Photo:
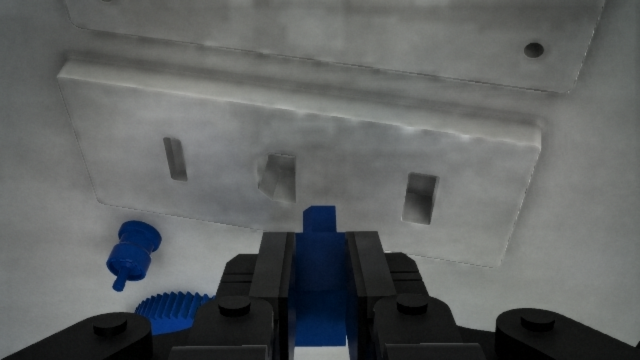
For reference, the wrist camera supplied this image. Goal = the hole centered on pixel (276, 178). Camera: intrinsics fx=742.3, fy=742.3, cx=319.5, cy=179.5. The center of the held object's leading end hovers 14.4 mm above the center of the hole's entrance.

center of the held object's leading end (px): (318, 228)
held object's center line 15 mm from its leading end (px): (319, 277)
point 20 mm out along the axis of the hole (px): (257, 239)
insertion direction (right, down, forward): [0.19, -0.74, 0.64]
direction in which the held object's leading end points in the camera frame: [-0.02, -0.70, 0.72]
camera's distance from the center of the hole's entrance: 19.3 cm
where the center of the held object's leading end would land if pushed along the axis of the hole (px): (329, 185)
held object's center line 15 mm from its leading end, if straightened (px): (306, 279)

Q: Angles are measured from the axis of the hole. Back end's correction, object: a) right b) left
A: b

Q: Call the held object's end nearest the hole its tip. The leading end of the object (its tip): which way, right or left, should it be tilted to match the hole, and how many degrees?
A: Right, 11°

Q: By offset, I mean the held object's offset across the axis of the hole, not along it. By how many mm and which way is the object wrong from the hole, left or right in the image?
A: 13.6 mm right

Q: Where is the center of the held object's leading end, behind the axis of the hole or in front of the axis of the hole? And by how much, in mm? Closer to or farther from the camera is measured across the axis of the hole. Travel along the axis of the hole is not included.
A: 3.0 mm in front

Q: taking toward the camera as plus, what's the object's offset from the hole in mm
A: +3.0 mm

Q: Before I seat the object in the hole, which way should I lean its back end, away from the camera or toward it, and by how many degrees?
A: Away from the camera, by 7 degrees.
